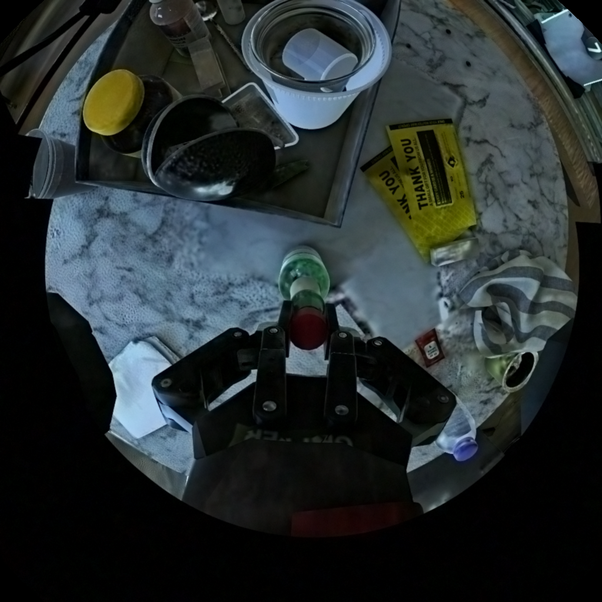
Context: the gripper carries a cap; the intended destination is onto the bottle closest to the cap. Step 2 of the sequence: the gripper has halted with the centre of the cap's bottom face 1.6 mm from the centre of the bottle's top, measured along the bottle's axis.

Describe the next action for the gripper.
Swing the cap's tail end 3 degrees right and 4 degrees farther from the camera, pivoting on its leading end. Move the cap 3.5 mm closer to the camera. Then slide it straight on.
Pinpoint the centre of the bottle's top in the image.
[308, 318]
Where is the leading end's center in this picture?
[308, 324]
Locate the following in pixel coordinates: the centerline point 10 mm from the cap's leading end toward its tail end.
[308, 329]
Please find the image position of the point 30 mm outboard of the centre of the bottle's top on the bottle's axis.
[310, 339]
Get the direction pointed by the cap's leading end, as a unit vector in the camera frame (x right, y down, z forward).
[0.04, -0.26, 0.96]
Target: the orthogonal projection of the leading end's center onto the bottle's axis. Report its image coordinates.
[308, 319]
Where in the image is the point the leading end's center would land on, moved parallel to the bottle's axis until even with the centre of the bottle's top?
[308, 323]
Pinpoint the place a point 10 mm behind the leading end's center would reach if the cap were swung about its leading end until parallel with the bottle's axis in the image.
[308, 330]
